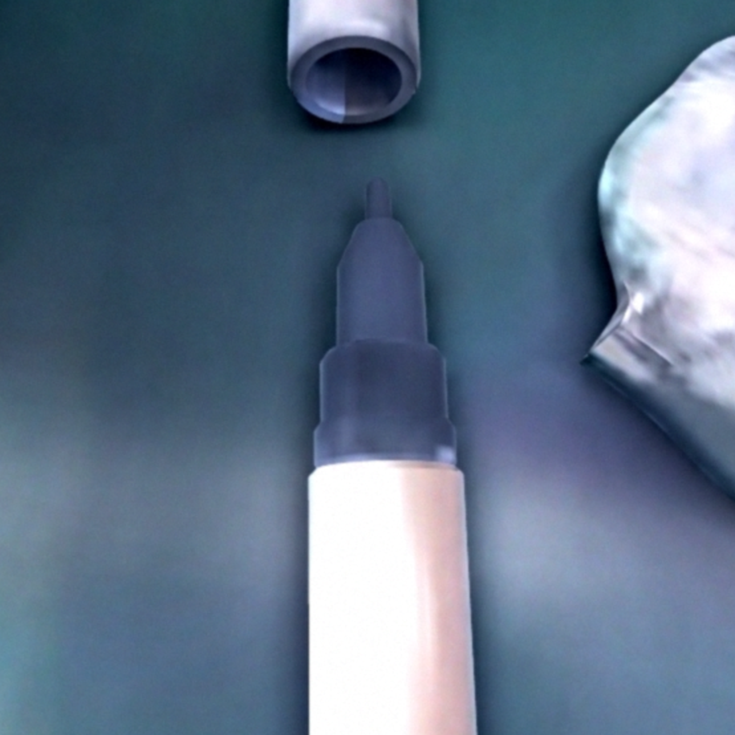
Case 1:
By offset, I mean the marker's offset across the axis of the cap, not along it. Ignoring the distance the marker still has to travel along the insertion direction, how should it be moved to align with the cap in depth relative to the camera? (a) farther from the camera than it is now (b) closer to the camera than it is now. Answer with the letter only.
b
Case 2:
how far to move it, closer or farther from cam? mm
closer, 2.1 mm
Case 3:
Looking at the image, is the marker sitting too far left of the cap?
No
